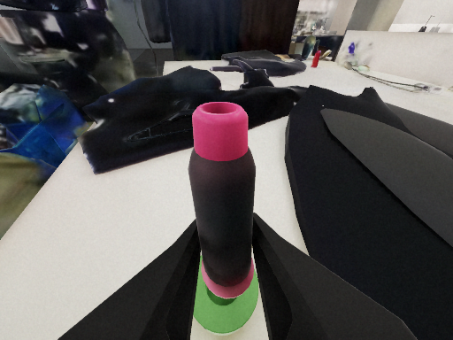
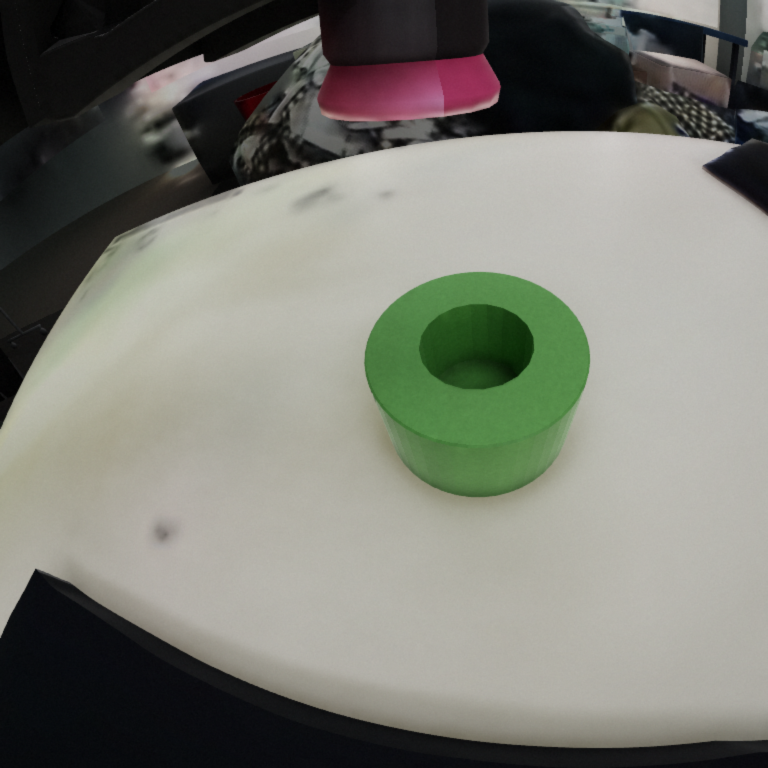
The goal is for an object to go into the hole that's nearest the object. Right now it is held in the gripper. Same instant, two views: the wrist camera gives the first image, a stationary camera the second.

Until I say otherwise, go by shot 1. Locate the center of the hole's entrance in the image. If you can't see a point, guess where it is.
(222, 282)
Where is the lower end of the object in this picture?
(227, 266)
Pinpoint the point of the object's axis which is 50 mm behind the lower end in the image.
(227, 229)
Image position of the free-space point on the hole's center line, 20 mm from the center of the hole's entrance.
(222, 277)
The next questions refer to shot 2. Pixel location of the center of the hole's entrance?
(476, 342)
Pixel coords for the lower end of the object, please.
(409, 98)
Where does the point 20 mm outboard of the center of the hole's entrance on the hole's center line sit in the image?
(474, 303)
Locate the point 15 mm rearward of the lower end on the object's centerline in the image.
(402, 37)
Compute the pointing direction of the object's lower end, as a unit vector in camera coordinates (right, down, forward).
[0.12, 0.59, 0.80]
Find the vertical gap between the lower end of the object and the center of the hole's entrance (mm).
88.9 mm
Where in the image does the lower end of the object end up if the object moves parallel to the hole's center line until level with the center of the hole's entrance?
(449, 348)
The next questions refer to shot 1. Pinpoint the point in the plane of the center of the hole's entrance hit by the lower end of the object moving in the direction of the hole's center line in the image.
(225, 292)
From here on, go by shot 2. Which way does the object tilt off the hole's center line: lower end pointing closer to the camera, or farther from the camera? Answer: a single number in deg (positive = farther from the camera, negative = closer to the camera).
-1
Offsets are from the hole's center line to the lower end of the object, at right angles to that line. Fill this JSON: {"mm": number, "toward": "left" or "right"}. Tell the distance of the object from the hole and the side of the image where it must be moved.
{"mm": 10.2, "toward": "right"}
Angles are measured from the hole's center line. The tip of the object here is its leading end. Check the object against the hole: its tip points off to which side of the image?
Left
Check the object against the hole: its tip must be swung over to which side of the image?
Right
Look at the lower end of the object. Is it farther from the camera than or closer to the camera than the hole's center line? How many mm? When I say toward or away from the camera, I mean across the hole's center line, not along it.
closer, 1.9 mm
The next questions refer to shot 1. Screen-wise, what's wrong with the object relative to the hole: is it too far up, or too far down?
It's too far down on the screen.
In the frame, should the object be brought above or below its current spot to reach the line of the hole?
Above
